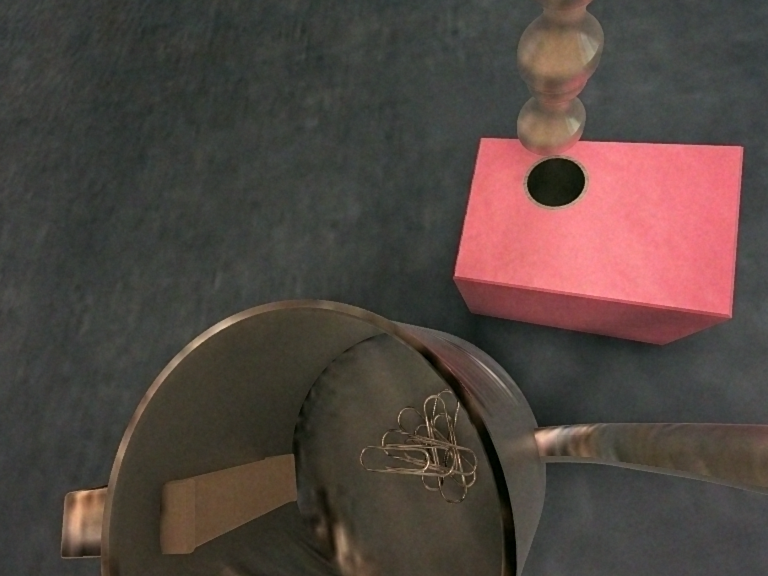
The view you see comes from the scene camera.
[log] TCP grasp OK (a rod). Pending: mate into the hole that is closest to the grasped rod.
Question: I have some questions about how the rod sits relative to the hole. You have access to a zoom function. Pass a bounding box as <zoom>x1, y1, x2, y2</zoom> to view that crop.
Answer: <zoom>440, 0, 730, 290</zoom>
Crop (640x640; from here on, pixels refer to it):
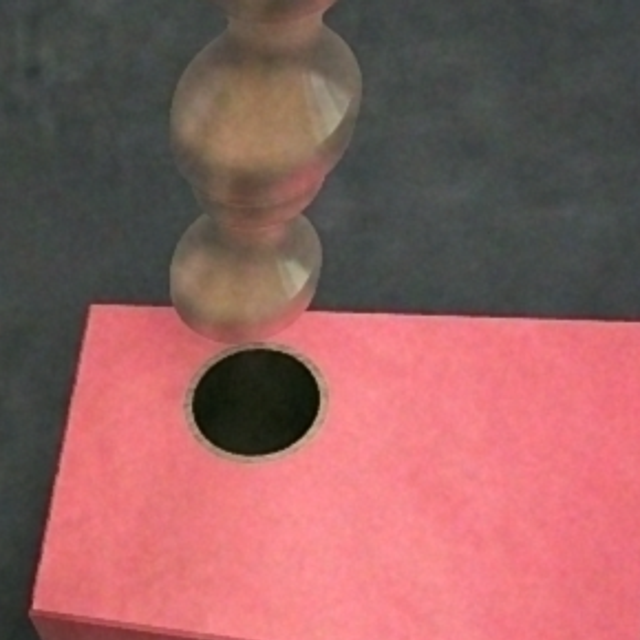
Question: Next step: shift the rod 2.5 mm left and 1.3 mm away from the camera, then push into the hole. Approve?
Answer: Not yet. That move goes the wrong way. Move the rod 2.5 mm right and 1.3 mm away from the camera. Then guide it straight in.
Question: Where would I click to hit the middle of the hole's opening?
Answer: [254, 401]
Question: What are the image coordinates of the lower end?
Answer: [241, 289]
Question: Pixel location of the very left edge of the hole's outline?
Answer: [192, 398]
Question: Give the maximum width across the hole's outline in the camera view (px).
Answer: 129
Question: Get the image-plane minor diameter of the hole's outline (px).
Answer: 106
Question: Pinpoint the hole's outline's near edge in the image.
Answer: [247, 457]
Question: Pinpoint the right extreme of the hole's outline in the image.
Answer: [320, 405]
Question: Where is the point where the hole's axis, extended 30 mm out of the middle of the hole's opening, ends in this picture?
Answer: [289, 201]
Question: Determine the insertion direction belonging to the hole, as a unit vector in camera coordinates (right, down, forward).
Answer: [0.29, 0.25, 0.93]
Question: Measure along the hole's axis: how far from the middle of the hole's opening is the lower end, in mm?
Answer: 21.3 mm
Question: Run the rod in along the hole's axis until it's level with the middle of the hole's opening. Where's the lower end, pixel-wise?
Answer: [226, 412]
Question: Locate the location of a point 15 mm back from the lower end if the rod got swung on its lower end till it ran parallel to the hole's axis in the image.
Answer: [256, 154]
